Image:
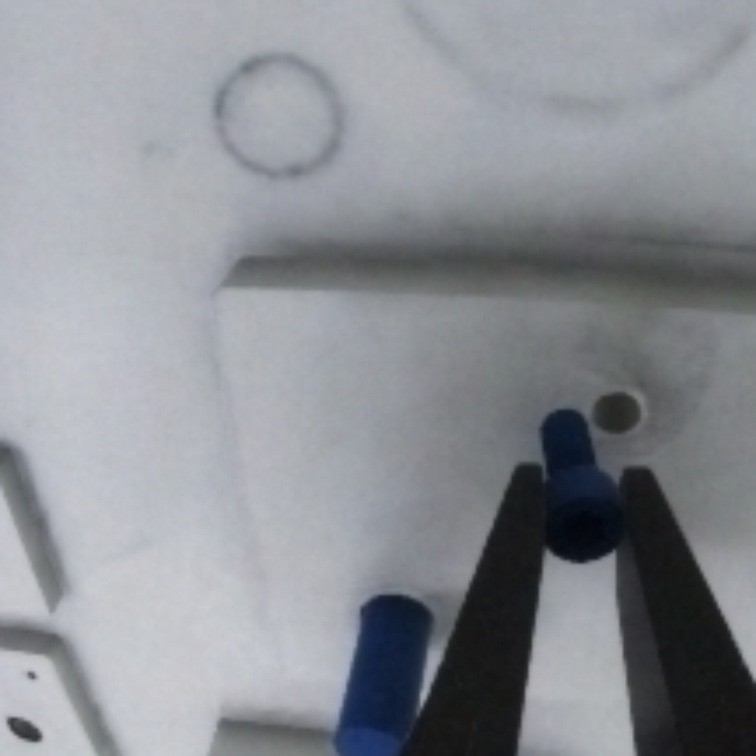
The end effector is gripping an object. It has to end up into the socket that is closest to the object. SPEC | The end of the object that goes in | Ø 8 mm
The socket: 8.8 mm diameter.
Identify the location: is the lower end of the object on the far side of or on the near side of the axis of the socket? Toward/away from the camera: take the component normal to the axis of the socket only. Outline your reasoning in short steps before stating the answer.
Leading end at [563, 427], socket at [616, 413]
Gap along the axis ≈ 12.9 mm
Pushed straight in, it lands at [564, 387]
Its miss has a component of 27.6 px to the near side
Scale that way ≈ 4.62 px/mm
Offset = 27.6 / 4.62 = 6.0 mm
=> near side

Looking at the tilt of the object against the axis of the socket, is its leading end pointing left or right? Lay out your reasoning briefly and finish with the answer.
Leading end at [563, 427]
20 mm back along its center line: [577, 498]
If it were straight, that would be at [561, 501]
The difference has a component of 16.1 px right
At about 6.59 px/mm, that's 16.1 / 6.59 = 2.4 mm
Its back end leans asin(2.4 / 20) = 7° that way, so its leading end points left
=> left

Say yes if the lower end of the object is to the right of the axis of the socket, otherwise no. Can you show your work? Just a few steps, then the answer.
Leading end at [563, 427], socket at [616, 413]
Gap along the axis ≈ 12.9 mm
Pushed straight in, it lands at [564, 387]
Its miss has a component of 51.7 px left
Scale that way ≈ 5.48 px/mm
Offset = 51.7 / 5.48 = 9.4 mm
=> no
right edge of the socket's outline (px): [641, 413]
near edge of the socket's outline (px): [616, 392]
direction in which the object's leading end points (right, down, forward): [-0.09, -0.59, 0.80]
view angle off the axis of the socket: 33°
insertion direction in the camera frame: [0.03, -0.61, 0.79]
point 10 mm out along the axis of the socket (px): [618, 444]
